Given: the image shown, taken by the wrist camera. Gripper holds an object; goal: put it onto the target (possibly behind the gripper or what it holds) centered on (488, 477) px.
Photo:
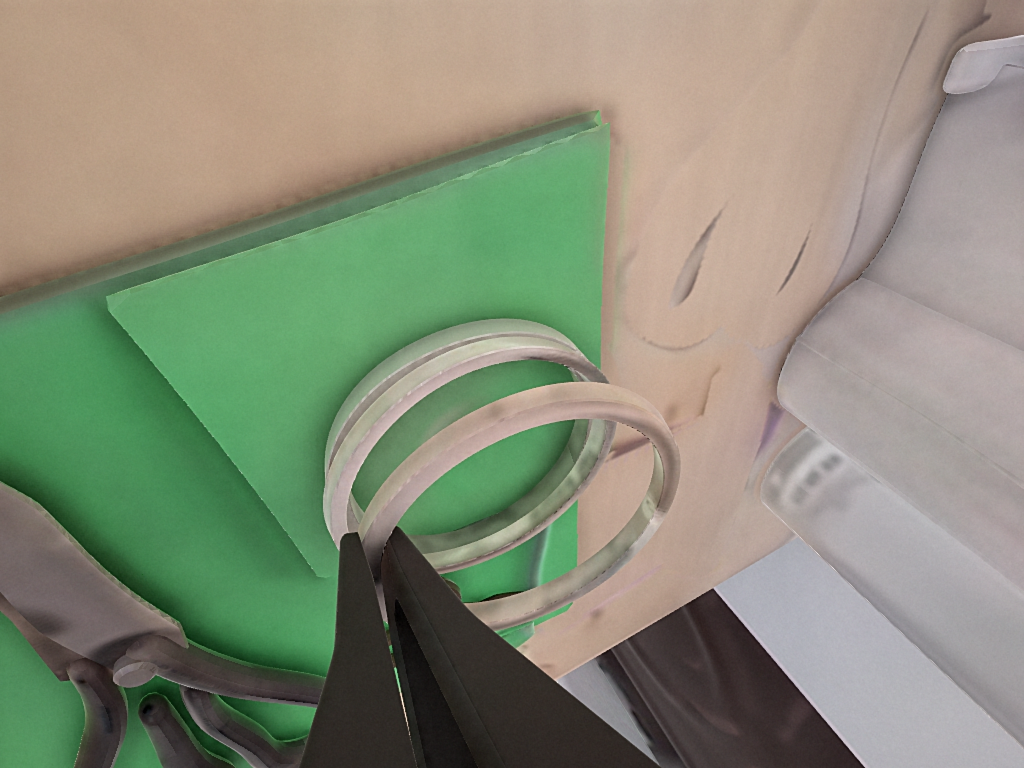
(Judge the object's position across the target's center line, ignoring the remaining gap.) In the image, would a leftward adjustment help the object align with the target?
Yes
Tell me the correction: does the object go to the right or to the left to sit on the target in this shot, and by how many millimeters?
To the left, 3.4 millimeters
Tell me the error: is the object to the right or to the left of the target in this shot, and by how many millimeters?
To the right, 3.4 millimeters
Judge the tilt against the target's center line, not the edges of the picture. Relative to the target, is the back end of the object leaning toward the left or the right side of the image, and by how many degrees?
Toward the left side, 5 degrees
